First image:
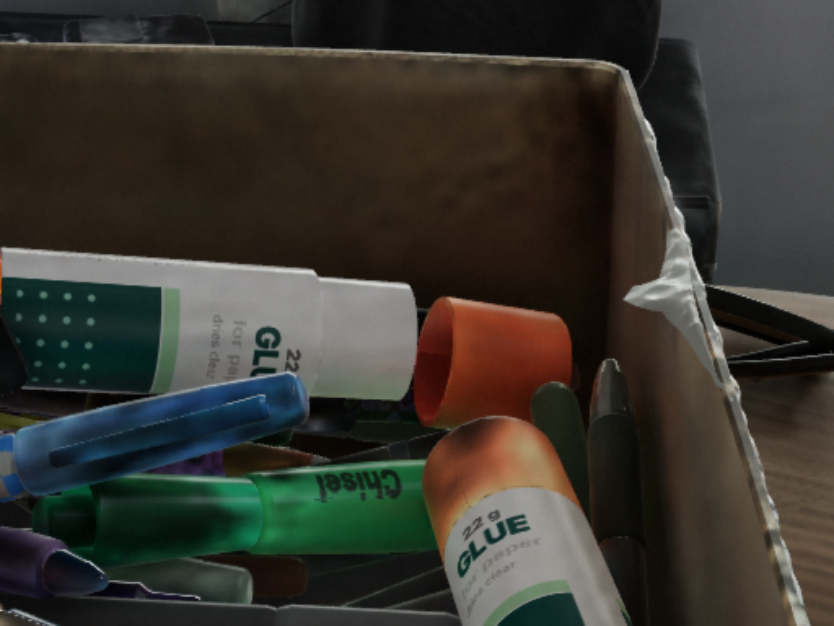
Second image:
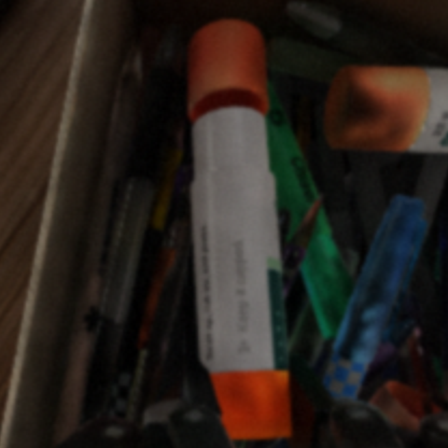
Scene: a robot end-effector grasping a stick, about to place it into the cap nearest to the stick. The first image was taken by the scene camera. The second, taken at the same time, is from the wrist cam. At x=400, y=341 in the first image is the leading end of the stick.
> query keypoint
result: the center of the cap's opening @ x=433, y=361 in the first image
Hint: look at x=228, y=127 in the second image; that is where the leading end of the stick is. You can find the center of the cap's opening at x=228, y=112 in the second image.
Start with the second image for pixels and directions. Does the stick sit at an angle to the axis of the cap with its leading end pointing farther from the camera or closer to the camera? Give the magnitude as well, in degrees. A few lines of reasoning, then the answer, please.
If it were straight, the stick would be seen about 57° from end-on
It's seen about 61° from end-on
Its rear end leans 61 - 57 = 4° farther from the camera, so its leading end points closer to the camera
Answer: 4° closer
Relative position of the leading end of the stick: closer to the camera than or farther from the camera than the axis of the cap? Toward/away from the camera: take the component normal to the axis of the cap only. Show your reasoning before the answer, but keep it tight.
The second image: leading end at x=228, y=127, cap at x=228, y=112
The first image: leading end at x=400, y=341, cap at x=433, y=361
Let g be the gap along the axis, d the offset away from the second image's camera, and s the offset to the right in the second image
s ≈ 0.0 mm
In the second image it looks 4.5 mm out along the axis: 0.83 g + 0.56 d = 4.5
In the first image it looks -3.0 mm across the axis (down is positive): 0.96 d + 0.27 s = -3.0
Solving: g = 7.5 mm, d = -3.1 mm
Answer: Closer
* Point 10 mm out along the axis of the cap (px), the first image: x=385, y=354
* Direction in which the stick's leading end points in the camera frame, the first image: [0.96, 0.06, 0.28]
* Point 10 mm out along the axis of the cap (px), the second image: x=229, y=139
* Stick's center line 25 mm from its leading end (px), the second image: x=233, y=200
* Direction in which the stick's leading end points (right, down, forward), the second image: [-0.04, -0.99, 0.14]
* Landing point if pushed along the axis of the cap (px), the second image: x=227, y=106
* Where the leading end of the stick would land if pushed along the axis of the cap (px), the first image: x=436, y=346
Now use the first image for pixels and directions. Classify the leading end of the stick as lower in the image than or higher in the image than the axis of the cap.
Higher
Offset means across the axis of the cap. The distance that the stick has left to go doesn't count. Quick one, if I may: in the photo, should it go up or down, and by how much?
Down, 3.0 mm
